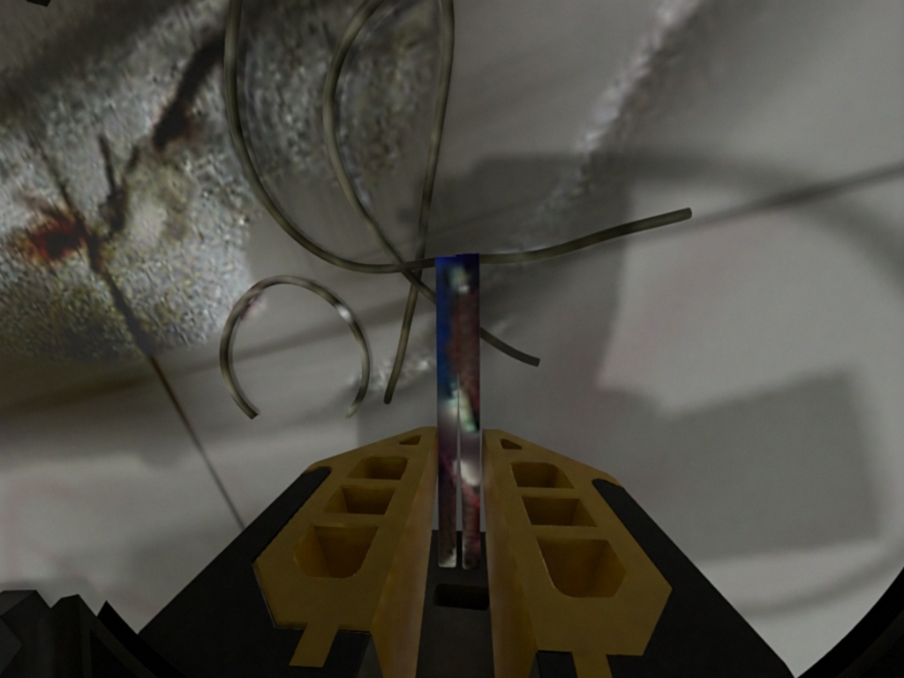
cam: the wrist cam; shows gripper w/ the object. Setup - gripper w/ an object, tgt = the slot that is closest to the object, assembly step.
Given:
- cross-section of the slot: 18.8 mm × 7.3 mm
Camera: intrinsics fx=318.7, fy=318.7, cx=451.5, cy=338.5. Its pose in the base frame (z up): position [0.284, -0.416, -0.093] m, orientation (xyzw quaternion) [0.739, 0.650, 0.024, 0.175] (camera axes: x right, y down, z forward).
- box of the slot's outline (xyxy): [432, 583, 489, 610]
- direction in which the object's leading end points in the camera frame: [0.01, 0.95, 0.30]
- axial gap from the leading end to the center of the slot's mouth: 3.4 mm
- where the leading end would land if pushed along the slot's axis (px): (460, 572)
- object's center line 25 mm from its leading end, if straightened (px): (448, 506)
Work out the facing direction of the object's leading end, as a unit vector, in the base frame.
[0.99, -0.15, -0.01]
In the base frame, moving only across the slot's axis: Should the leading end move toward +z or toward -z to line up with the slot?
+z
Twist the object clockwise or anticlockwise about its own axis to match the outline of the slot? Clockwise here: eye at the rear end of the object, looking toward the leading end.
clockwise
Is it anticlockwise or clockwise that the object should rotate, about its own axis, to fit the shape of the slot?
clockwise
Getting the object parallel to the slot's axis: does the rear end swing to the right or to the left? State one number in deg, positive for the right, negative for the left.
-8
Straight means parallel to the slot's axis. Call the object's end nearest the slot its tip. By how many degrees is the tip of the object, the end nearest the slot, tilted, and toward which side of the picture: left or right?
8° to the left
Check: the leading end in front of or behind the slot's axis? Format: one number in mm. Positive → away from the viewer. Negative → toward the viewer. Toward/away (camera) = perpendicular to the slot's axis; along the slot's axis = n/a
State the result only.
7.9
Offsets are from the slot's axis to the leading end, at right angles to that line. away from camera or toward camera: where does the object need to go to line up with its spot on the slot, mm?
toward camera, 7.9 mm
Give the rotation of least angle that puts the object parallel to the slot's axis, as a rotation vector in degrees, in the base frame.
[0, 0, 8]
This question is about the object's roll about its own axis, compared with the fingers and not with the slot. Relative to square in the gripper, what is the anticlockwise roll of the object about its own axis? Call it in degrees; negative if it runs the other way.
0
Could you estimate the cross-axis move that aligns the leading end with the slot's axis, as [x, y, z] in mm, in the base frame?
[0.0, 1.5, 7.9]
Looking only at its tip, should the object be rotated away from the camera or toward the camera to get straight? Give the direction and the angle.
Toward the camera, 3°
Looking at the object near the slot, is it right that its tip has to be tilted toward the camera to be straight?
Yes
